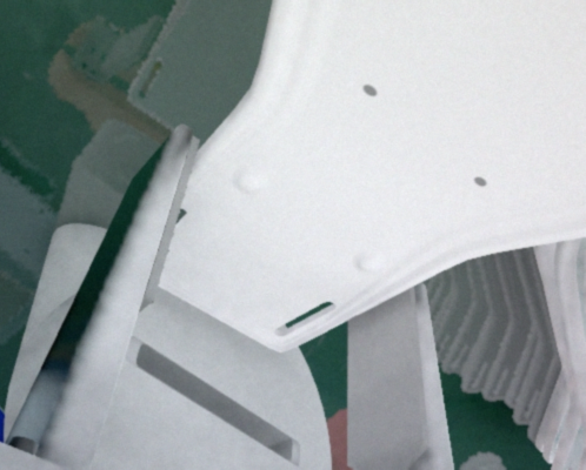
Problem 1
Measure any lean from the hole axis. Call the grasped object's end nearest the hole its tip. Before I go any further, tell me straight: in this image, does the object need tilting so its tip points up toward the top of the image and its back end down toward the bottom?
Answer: Yes
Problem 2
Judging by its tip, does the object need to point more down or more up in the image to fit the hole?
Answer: up
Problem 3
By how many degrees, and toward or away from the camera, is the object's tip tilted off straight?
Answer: 5 degrees, away from the camera.
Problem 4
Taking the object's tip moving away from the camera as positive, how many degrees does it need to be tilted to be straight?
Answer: -5°
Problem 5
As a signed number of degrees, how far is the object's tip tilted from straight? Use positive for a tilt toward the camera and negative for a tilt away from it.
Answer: -5°
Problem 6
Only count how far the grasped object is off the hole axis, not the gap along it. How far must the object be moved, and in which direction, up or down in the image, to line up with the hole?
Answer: 31.7 mm down
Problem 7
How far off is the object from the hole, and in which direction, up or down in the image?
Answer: 31.7 mm up
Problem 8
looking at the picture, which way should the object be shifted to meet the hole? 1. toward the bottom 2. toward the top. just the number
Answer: 1
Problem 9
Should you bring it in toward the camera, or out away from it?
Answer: Out away from it
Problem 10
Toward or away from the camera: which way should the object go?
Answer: Away from the camera
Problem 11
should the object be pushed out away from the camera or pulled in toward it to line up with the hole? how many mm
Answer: pushed out away from the camera, 4.7 mm
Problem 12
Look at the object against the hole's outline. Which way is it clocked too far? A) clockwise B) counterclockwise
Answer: B
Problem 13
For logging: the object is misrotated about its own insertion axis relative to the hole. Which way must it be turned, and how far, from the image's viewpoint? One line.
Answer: clockwise 2 degrees
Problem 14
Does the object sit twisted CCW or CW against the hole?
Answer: It sits twisted 2° CCW.
